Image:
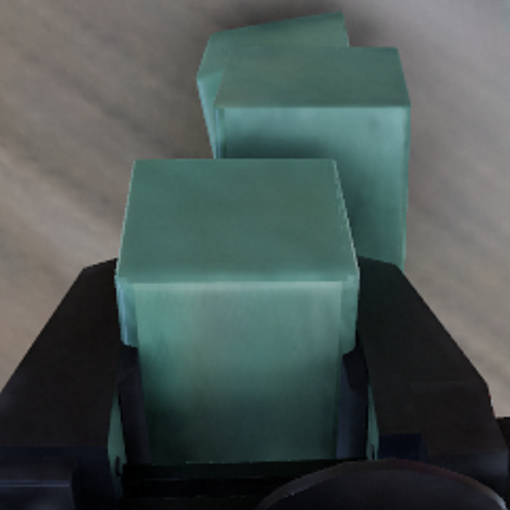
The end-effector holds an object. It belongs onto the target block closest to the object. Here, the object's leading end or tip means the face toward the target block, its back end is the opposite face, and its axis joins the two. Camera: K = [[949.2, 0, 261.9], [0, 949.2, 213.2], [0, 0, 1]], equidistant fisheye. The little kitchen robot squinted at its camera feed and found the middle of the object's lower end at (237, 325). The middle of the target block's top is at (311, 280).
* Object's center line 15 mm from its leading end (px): (240, 387)
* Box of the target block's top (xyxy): [212, 106, 411, 424]
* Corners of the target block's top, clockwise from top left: (212, 106), (411, 107), (393, 424), (227, 422)
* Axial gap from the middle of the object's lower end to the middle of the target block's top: 6.7 mm
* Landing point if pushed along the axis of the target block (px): (240, 302)

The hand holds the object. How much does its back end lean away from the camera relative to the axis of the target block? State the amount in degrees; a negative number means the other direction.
4

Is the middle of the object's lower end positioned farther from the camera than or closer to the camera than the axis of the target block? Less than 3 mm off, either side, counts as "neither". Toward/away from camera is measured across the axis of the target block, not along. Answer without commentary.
Farther

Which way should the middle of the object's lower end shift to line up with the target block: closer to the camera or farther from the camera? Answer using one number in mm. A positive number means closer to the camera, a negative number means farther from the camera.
5.4

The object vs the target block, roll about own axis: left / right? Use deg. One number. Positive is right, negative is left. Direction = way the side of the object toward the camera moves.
2

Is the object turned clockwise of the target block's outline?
Yes.
